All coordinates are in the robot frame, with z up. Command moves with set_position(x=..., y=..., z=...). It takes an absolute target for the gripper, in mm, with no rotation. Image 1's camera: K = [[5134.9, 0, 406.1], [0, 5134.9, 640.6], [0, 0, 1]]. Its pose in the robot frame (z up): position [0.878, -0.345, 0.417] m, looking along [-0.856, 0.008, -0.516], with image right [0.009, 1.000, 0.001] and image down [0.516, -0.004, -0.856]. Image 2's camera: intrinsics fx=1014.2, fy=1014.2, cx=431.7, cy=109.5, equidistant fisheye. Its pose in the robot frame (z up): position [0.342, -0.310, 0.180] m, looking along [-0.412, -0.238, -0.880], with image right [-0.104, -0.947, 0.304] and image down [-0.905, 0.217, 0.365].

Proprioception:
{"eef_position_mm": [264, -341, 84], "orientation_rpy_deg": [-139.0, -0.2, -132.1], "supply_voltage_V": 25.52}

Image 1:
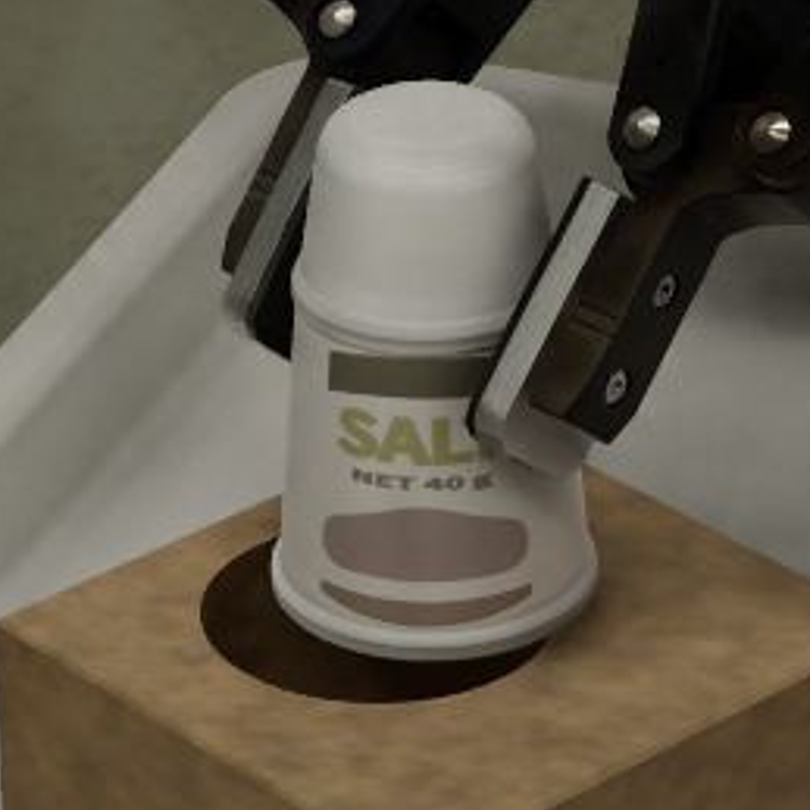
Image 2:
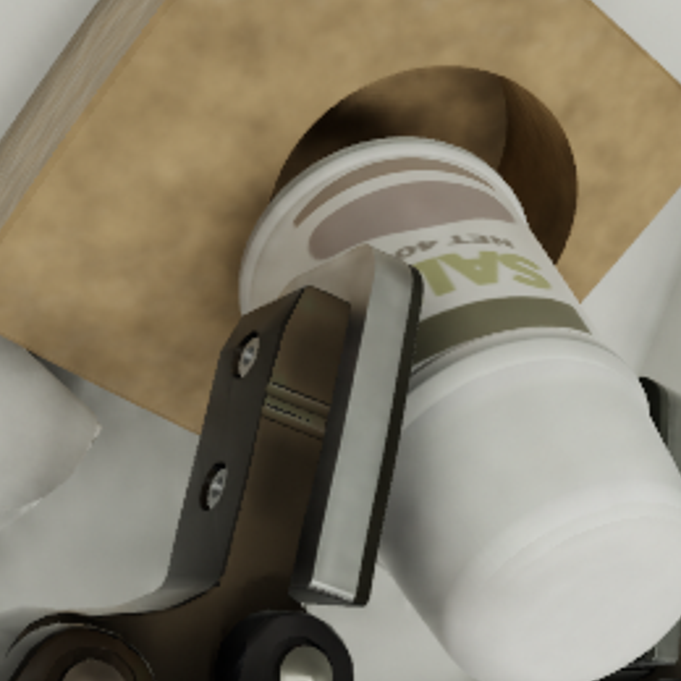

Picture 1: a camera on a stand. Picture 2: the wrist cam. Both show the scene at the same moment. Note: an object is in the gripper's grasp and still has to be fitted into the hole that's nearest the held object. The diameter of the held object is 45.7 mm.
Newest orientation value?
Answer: [-139.0, -0.2, -132.1]
